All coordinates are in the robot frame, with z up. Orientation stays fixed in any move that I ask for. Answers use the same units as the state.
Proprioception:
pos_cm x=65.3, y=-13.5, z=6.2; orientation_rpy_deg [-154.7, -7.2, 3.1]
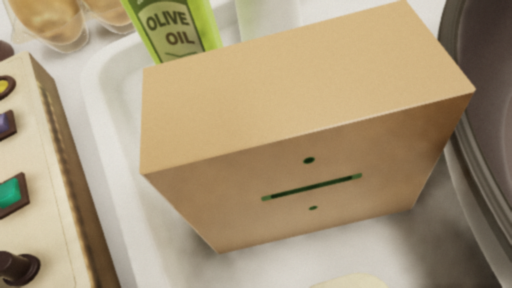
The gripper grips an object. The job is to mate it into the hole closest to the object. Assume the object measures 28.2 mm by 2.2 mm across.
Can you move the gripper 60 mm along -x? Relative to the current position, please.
x=-6.0, y=0.0, z=0.0
